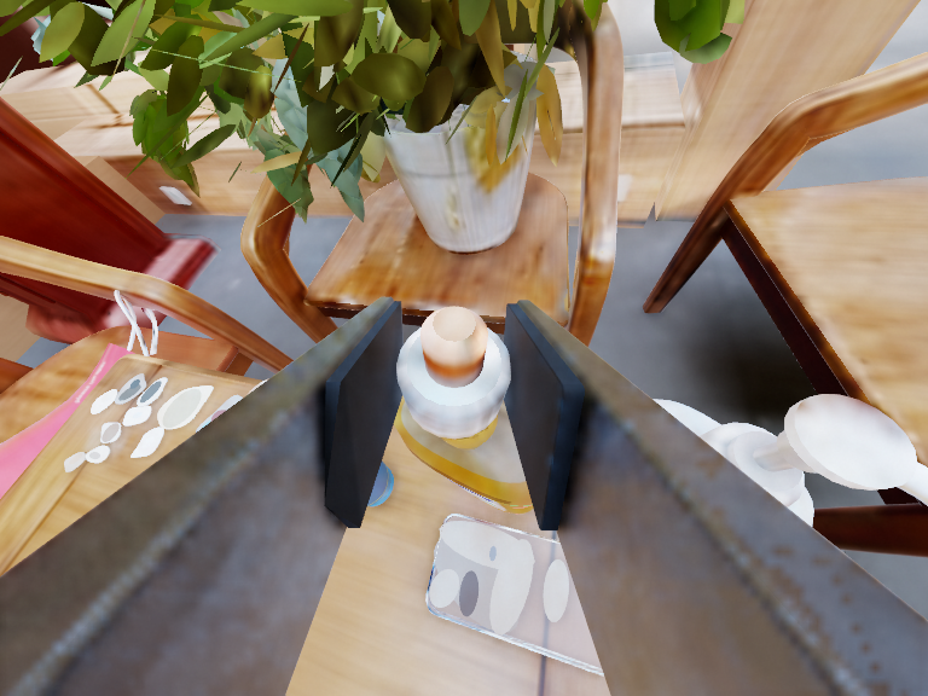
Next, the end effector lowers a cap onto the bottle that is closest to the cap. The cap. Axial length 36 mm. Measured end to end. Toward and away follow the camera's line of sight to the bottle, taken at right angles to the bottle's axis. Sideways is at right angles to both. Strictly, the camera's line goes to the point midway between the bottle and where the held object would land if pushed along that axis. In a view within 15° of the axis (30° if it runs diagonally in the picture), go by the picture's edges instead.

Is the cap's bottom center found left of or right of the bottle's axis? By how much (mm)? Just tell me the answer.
0.3 mm right
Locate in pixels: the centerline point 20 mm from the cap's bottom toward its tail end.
[454, 359]
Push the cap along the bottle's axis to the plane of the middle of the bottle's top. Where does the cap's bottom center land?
[461, 404]
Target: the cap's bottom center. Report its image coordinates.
[454, 389]
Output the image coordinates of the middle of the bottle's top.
[460, 404]
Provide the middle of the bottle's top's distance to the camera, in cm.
11.1 cm
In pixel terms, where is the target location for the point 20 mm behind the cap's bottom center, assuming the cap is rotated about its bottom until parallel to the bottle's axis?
[440, 361]
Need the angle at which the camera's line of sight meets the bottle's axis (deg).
21.4
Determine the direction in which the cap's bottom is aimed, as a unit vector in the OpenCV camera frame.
[-0.03, 0.51, 0.86]
